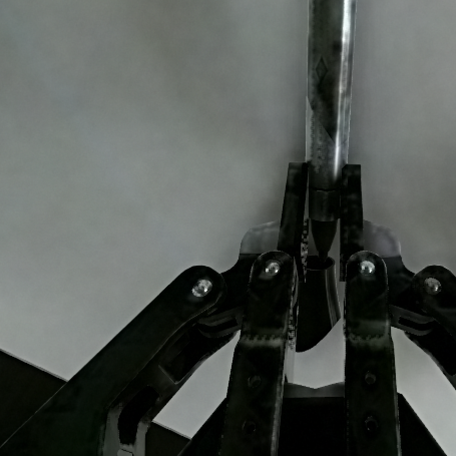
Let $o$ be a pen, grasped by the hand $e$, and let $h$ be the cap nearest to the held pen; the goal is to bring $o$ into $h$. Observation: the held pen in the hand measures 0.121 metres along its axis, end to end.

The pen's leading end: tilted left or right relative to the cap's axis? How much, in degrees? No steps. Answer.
right, 1°
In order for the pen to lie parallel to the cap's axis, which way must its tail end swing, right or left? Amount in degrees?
right, 1°
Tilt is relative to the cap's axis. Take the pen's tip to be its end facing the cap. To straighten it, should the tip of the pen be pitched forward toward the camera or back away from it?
The tip should be pitched forward toward the camera.
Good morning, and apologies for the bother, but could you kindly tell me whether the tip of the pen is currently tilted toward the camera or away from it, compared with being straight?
Away
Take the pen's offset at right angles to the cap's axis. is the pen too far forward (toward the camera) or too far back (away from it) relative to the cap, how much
too far forward, 2.8 mm
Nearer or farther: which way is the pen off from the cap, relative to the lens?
Nearer
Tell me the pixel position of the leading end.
(322, 262)
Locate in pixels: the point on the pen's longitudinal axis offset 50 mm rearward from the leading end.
(327, 147)
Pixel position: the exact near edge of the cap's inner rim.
(315, 269)
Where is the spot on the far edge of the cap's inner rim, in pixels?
(316, 255)
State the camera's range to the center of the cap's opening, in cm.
17.3 cm
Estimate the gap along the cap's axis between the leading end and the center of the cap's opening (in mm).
1.4 mm
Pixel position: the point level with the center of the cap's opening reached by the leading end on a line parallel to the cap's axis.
(322, 265)
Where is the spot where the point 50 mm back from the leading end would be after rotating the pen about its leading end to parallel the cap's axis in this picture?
(328, 141)
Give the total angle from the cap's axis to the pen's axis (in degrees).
11°
